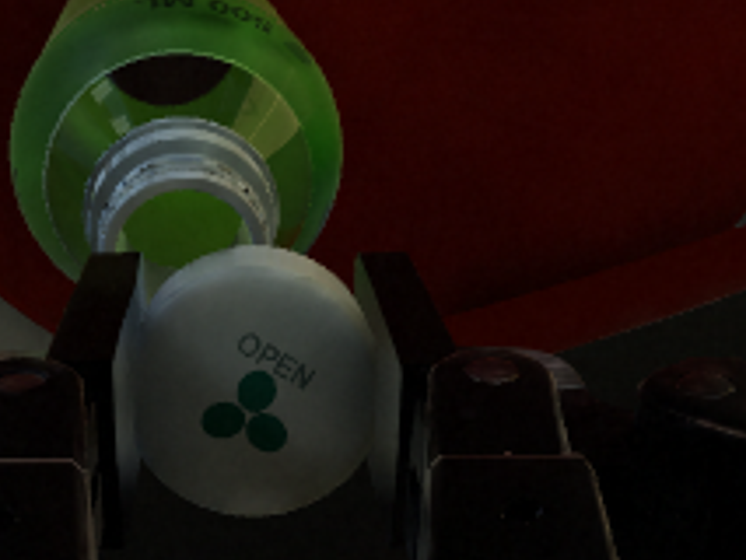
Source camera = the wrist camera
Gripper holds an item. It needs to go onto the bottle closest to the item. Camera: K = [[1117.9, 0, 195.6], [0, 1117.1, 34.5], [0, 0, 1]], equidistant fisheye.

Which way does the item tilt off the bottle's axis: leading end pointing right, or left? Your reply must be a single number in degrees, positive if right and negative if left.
3

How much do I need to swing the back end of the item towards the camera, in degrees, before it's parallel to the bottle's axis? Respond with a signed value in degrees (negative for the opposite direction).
-12

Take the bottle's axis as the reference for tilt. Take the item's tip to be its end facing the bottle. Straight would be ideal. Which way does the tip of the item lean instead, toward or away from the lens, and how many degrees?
Away from the lens, 12°

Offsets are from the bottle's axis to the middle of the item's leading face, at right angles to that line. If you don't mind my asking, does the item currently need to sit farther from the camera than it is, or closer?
closer

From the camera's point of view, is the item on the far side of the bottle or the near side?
The far side

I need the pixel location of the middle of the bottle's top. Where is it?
(184, 256)

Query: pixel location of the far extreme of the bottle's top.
(196, 332)

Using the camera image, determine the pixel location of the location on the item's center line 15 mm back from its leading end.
(253, 392)

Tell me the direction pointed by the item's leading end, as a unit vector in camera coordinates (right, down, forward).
[0.05, 0.05, 1.00]

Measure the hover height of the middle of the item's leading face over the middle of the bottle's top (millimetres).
28.2 mm

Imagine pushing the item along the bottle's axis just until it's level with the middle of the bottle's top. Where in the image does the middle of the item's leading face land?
(236, 279)
